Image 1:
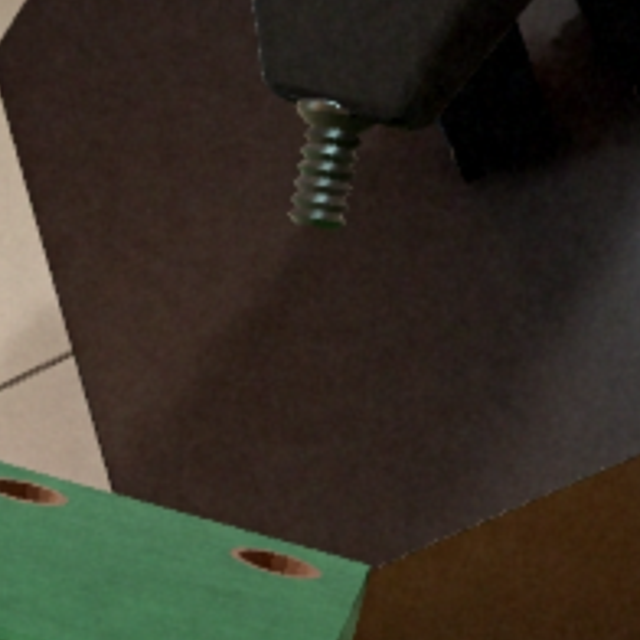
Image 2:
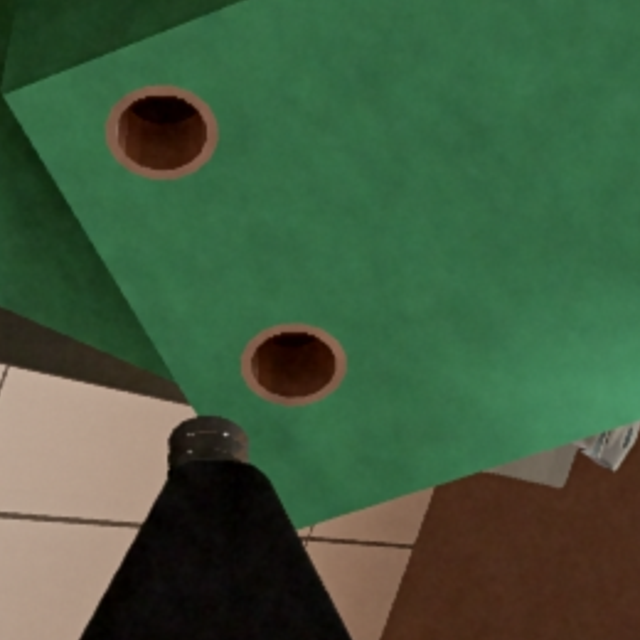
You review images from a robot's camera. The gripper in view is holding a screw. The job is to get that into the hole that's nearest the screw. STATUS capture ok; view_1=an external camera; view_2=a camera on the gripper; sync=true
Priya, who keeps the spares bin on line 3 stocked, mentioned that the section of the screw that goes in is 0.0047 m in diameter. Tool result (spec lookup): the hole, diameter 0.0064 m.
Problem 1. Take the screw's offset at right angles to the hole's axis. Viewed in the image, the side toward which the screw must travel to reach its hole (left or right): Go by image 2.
Left
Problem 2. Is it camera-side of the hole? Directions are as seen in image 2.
No.
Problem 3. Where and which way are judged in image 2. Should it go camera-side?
Yes.
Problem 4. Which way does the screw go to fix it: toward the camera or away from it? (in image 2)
Toward the camera, 2 mm.
